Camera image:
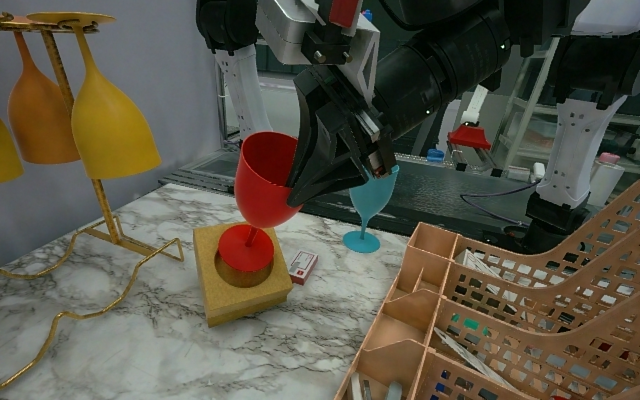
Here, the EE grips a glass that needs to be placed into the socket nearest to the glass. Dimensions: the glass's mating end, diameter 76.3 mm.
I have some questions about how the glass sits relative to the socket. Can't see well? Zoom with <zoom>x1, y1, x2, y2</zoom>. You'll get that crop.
<zoom>190, 120, 390, 320</zoom>
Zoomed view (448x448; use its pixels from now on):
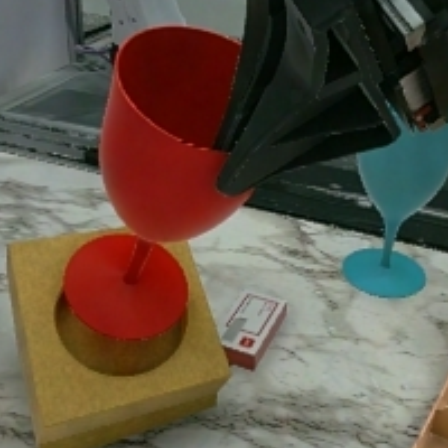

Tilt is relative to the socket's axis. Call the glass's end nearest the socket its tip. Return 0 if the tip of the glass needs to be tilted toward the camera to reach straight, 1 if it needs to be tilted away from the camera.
1

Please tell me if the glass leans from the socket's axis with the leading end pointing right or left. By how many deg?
Left, 0.3 degrees

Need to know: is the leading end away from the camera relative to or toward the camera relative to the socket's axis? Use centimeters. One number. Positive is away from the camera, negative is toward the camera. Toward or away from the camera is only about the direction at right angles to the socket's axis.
1.26

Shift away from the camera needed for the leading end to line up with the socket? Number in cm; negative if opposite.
-1.26
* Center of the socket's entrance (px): [123, 312]
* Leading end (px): [127, 284]
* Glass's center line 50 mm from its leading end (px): [147, 237]
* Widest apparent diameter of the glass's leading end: 126 px
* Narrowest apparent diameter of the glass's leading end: 104 px
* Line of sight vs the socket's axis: 25.3 degrees
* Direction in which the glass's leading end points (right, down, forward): [-0.39, 0.65, 0.66]
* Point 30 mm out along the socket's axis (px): [132, 291]

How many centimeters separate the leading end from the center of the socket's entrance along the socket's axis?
Hard to tell from this far: roughly 0.00 to 1.70 cm. A closer look would settle it.
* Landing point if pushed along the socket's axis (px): [124, 292]
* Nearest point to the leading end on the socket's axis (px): [126, 304]
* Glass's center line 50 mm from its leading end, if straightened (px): [143, 245]
